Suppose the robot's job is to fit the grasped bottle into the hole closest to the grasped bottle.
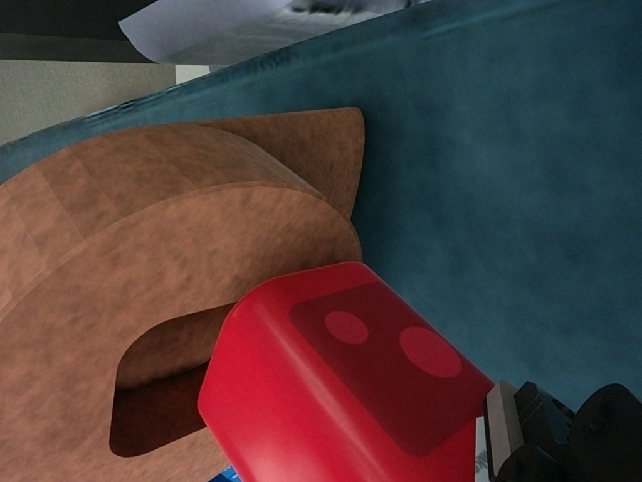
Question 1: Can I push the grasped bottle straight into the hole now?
Not yet. Tilt the grasped bottle's back end 4° toward the viewer, pivoting on its leading end. Twist it 2° anticlockwise, as seen from its back end. Shift the grasped bottle 29.4 mm to the left and 5.5 mm away from the viewer. Then push it straight in.

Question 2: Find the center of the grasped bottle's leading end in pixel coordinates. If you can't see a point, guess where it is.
(282, 332)

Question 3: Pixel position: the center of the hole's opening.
(203, 375)

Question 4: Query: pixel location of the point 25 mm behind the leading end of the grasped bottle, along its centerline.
(327, 386)

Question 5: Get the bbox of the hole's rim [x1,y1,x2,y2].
[105, 286, 294, 471]

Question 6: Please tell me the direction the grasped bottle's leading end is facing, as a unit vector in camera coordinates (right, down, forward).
[-0.62, -0.58, 0.53]

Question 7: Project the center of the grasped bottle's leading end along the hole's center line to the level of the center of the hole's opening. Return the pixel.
(265, 313)

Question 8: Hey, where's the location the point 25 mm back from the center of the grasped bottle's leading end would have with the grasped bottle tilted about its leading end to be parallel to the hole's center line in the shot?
(328, 383)
